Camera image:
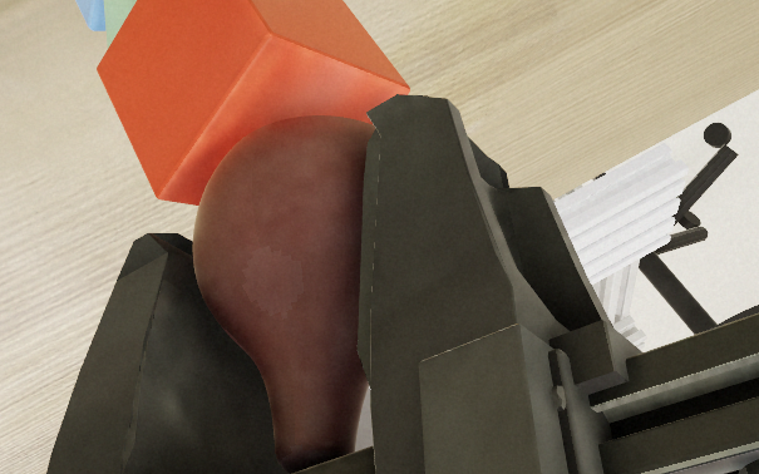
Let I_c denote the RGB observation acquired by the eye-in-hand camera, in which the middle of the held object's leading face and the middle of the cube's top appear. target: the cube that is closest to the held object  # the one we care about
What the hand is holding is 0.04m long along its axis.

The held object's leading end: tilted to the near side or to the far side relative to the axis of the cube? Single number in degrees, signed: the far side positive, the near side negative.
11
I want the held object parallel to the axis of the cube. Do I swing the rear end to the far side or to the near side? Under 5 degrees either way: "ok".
Far side
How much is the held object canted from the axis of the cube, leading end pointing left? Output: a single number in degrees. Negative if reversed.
-25
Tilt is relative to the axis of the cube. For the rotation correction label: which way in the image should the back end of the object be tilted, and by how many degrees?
Right, 25°
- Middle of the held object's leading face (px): (321, 188)
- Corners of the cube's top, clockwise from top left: (270, 34), (418, 84), (305, 224), (154, 202)
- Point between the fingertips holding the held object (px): (324, 210)
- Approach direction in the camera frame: [-0.43, -0.70, 0.57]
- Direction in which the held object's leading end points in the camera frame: [0.02, -0.77, 0.64]
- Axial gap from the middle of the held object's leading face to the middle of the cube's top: 9.4 mm
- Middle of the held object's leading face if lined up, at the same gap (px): (319, 188)
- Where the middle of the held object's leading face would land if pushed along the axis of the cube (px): (292, 141)
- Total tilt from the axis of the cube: 27 degrees
